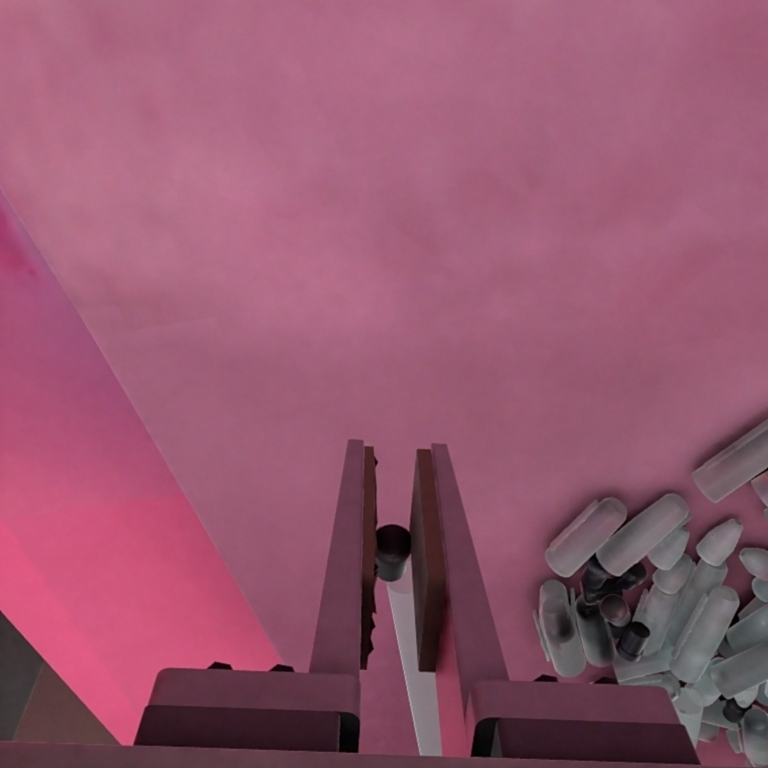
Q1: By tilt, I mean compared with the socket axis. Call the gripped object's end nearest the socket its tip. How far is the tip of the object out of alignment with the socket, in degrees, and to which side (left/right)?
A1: 8 degrees, left
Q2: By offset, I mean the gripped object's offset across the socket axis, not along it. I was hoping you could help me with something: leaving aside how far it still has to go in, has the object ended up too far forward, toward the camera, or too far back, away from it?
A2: back
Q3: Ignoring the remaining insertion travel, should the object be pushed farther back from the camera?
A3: No.
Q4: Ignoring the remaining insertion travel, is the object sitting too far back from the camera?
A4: Yes.
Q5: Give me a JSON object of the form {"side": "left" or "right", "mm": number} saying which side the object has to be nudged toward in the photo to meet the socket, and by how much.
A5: {"side": "right", "mm": 3.4}
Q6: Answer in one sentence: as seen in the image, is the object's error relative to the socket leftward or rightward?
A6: Its error is leftward.
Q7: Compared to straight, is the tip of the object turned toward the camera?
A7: No
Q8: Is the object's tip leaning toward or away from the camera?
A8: It's leaning away from the camera.
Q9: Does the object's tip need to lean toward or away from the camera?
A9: It needs to lean toward the camera.
